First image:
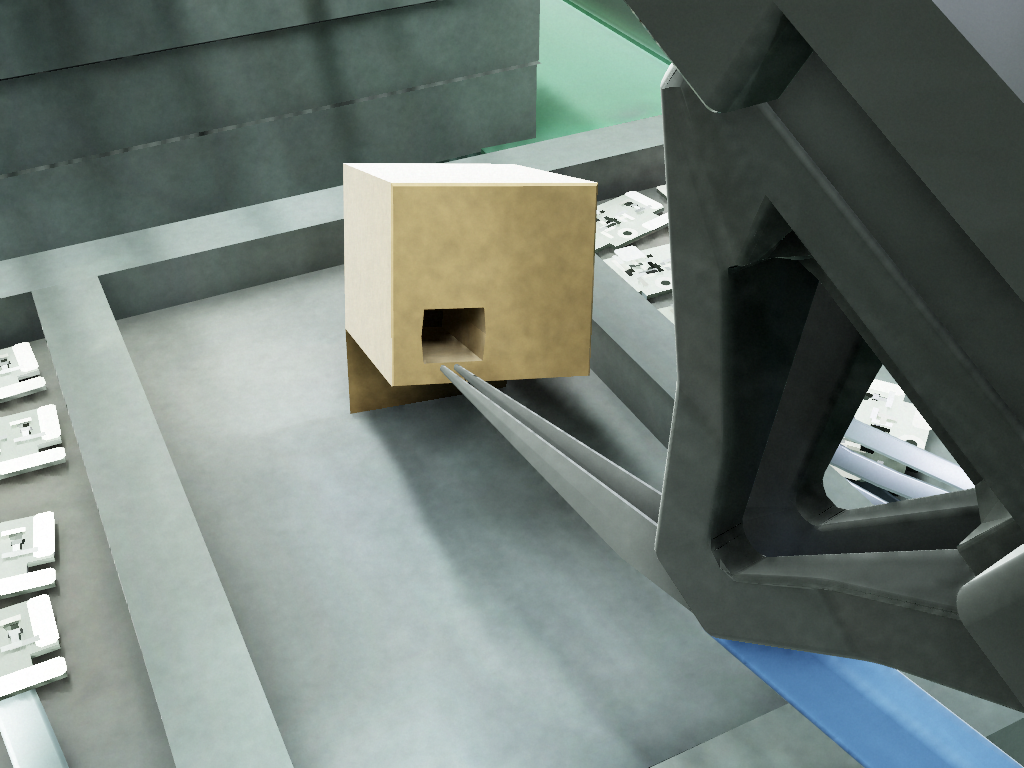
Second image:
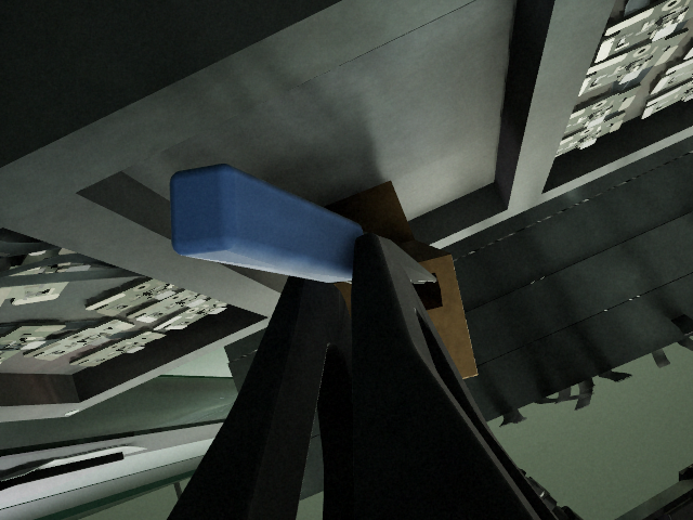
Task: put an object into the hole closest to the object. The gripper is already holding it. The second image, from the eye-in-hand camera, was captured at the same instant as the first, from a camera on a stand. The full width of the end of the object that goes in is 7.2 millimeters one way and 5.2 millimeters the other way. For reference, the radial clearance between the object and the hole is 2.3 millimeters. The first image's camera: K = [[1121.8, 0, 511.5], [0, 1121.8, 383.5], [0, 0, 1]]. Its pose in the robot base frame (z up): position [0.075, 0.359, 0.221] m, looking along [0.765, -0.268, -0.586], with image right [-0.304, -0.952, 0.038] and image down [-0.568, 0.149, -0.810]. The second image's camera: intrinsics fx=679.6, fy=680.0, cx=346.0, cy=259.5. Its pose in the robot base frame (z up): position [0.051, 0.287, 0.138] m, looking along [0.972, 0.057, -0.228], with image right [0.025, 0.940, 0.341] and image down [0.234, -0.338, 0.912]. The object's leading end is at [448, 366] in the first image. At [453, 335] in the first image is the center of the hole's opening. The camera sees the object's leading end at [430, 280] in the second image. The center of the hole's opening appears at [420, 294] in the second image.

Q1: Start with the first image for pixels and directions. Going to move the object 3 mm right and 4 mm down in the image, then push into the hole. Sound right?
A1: No. That move goes the wrong way. Tilt the object's rear end 22 degrees left and 17 degrees up in the image, pivoting on its leading end. Twist it 8 degrees counterclockwise, as seen from its rear end. Move the object 3 mm right and 4 mm up in the image. Then push it straight in.
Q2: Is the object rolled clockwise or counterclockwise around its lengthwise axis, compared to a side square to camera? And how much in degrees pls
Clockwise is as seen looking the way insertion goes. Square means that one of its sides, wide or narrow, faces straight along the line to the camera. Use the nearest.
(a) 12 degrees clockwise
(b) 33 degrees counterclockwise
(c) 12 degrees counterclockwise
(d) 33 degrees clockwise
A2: b
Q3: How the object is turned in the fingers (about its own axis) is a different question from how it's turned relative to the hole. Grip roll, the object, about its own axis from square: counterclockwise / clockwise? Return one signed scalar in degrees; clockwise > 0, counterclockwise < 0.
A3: 16
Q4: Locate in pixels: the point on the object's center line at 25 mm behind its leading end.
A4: [539, 440]
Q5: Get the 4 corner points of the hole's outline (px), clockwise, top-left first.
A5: [421, 309], [486, 307], [485, 360], [421, 363]
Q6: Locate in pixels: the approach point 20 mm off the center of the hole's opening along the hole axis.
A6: [485, 361]
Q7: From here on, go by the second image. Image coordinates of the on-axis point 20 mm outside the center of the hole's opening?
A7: [436, 306]
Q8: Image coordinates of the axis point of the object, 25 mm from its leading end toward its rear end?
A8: [405, 272]
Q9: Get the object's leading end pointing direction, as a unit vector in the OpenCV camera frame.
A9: [0.35, 0.10, 0.93]
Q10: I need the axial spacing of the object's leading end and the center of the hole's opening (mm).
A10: 6 mm
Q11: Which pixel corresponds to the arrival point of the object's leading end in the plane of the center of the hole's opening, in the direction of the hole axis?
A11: [425, 277]
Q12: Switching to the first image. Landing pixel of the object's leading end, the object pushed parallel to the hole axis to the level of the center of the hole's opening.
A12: [440, 358]
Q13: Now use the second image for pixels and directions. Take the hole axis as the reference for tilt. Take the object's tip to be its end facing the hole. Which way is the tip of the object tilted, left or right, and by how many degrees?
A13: Right, 26 degrees
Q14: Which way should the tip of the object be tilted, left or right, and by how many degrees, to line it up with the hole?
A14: Left, 26 degrees
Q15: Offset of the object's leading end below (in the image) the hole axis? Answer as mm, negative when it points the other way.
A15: -5
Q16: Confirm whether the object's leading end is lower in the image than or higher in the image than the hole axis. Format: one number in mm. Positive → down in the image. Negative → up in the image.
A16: -5
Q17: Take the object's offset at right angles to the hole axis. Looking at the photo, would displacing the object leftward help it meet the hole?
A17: Yes
